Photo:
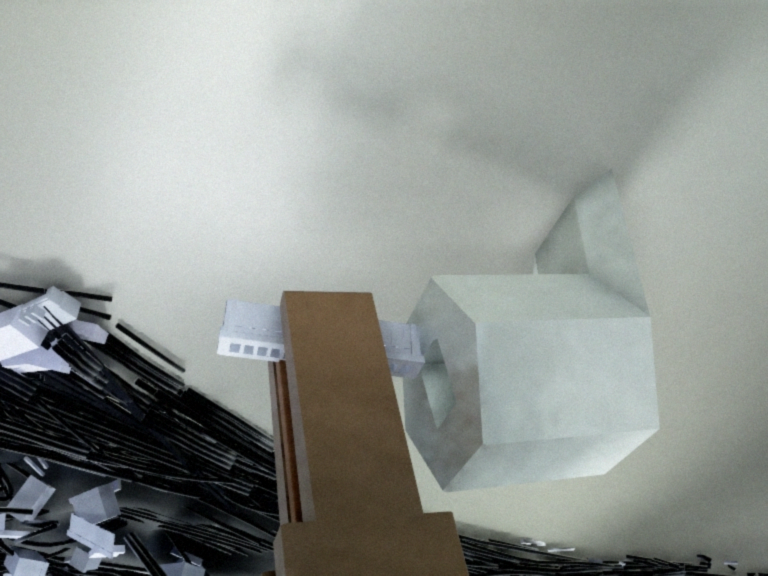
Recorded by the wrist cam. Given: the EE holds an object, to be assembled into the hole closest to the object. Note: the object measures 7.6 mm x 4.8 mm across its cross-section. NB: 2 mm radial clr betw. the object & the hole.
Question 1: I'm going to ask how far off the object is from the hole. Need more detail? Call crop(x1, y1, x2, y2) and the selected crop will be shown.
crop(230, 180, 510, 460)
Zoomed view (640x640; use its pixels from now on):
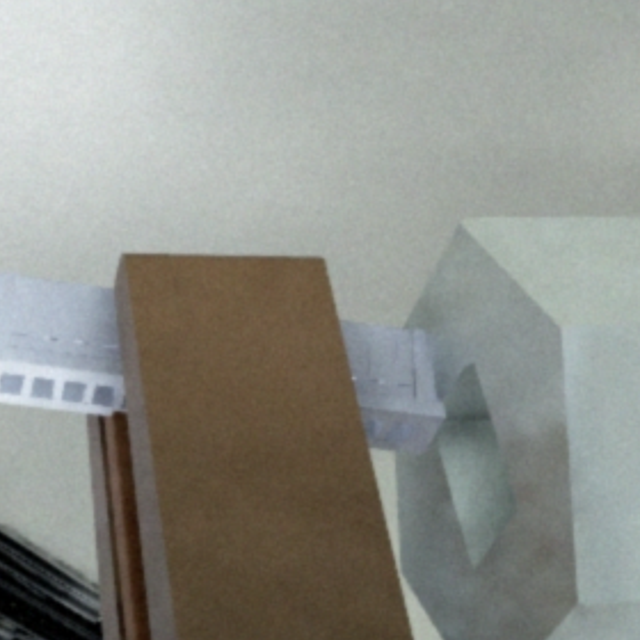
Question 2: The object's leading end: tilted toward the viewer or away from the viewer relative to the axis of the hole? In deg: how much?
Toward, 7 deg
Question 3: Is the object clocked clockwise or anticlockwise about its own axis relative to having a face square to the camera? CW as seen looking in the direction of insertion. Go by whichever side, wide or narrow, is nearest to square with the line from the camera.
Anticlockwise
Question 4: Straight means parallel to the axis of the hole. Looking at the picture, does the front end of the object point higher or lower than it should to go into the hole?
lower
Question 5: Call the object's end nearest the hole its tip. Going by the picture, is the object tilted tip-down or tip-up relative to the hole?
tip-down
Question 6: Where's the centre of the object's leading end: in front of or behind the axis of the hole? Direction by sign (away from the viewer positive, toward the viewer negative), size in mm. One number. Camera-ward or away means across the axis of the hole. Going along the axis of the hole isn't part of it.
+4.9
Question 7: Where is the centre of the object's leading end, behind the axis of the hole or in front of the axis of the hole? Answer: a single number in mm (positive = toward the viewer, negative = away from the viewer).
-4.9
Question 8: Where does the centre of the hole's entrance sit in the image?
(472, 463)
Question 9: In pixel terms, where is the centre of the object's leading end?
(433, 390)
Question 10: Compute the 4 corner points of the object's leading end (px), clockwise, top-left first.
(440, 326), (446, 417), (426, 455), (420, 365)
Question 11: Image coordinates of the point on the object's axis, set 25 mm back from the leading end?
(72, 343)
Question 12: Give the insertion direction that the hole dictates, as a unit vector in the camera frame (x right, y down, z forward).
[0.94, -0.01, 0.35]
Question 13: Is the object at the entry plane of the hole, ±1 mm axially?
Yes
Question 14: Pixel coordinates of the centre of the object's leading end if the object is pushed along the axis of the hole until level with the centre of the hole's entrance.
(439, 390)
